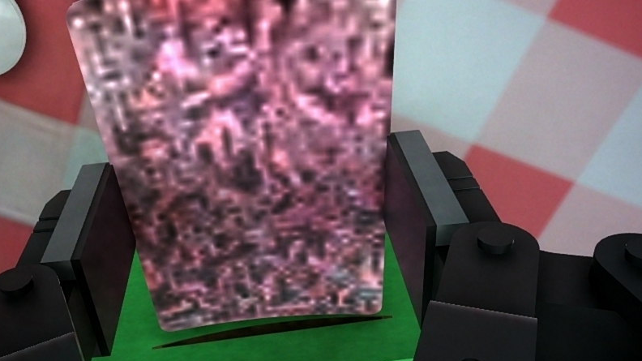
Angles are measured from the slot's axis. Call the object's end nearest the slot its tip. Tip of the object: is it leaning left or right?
Left.
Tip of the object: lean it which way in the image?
Right
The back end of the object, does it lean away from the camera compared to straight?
No
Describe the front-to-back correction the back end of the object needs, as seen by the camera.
Leaning away from the camera
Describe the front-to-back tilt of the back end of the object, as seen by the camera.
Leaning toward the camera
